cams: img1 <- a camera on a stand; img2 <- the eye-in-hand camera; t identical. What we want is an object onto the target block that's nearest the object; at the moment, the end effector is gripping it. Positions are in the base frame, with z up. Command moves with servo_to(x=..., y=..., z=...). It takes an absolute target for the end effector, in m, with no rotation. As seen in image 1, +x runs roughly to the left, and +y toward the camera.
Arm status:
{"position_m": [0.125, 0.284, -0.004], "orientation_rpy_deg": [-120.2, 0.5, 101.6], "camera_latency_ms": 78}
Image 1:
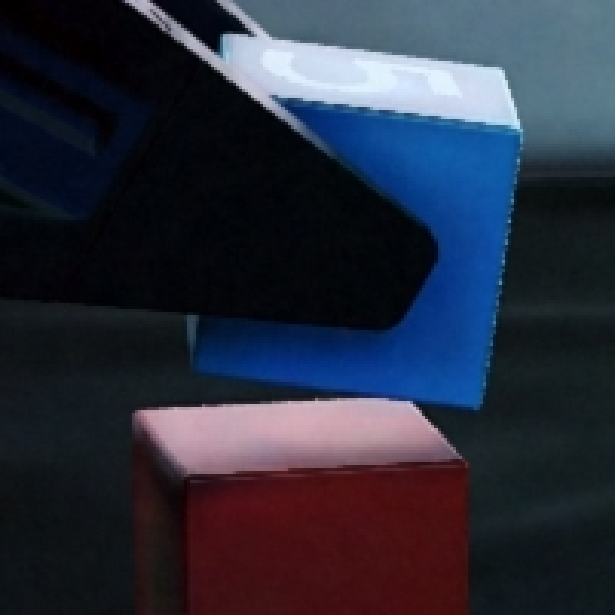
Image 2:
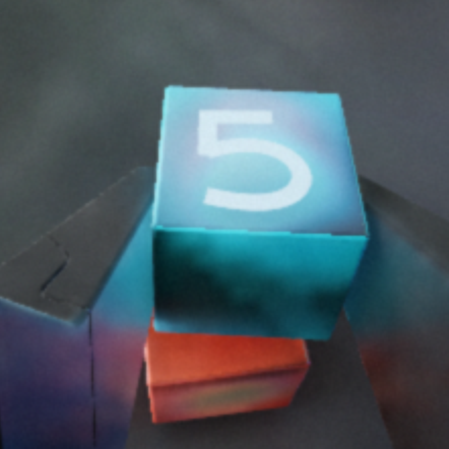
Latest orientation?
[-120.2, 0.5, 101.6]

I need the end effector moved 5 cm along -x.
servo_to(x=0.075, y=0.284, z=-0.004)
